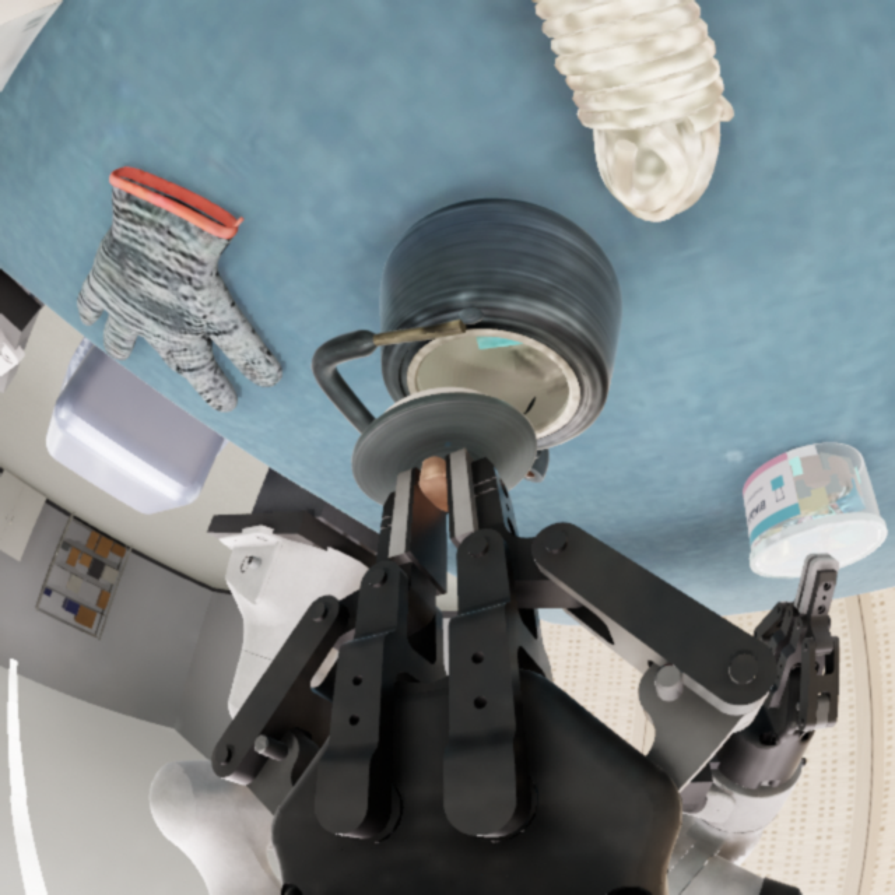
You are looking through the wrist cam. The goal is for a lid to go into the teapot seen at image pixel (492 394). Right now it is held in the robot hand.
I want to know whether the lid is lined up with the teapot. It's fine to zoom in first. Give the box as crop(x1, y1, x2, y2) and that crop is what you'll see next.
crop(220, 170, 640, 590)
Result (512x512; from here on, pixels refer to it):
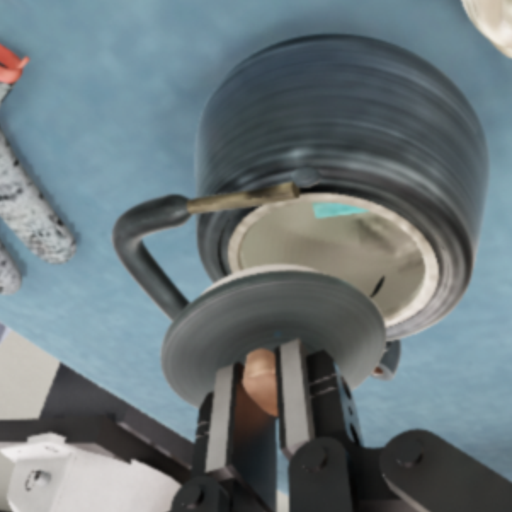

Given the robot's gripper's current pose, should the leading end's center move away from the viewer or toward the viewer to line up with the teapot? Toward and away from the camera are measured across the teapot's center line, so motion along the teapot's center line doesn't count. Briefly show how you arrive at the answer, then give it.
Leading end at [269, 325], teapot at [331, 273]
Gap along the axis ≈ 13.8 mm
Pushed straight in, it lands at [278, 287]
Its miss has a component of 23.8 px away from the viewer
Scale that way ≈ 2.13 px/mm
Offset = 23.8 / 2.13 = 11.2 mm
Answer: Toward

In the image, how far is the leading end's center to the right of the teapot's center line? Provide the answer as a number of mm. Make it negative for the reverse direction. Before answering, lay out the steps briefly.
Leading end at [269, 325], teapot at [331, 273]
Gap along the axis ≈ 13.8 mm
Pushed straight in, it lands at [278, 287]
Its miss has a component of 49.6 px to the left
Scale that way ≈ 3.48 px/mm
Offset = 49.6 / 3.48 = 14.3 mm
Answer: -14.3

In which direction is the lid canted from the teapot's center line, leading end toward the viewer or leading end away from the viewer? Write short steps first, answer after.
Leading end at [269, 325]
10 mm back along its center line: [274, 353]
If it were straight, that would be at [263, 356]
The difference has a component of 2.6 px toward the viewer
At about 1.82 px/mm, that's 2.6 / 1.82 = 1.4 mm
Its back end leans asin(1.4 / 10) = 8° that way, so its leading end points away from the viewer
Answer: Away

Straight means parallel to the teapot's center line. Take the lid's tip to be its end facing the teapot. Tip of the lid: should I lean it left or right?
Right.

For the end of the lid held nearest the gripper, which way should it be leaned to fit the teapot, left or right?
left

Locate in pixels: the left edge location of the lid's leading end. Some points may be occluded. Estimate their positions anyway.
[184, 329]

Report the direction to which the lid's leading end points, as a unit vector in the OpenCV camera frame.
[-0.14, -0.77, 0.62]
